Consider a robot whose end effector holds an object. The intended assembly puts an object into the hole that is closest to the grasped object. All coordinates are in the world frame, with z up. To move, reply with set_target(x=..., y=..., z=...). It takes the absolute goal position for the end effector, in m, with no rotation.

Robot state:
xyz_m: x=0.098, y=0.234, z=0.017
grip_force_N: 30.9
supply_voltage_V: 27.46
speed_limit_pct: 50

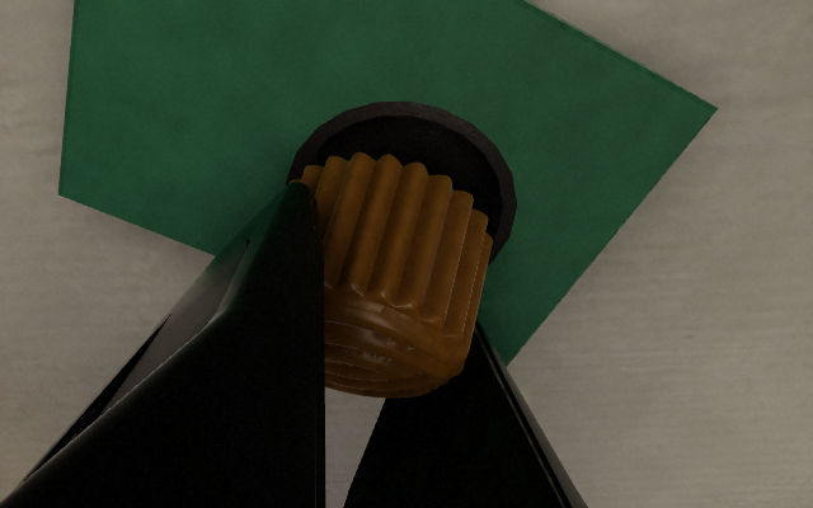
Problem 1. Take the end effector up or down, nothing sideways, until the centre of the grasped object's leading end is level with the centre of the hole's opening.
set_target(x=0.098, y=0.234, z=0.011)
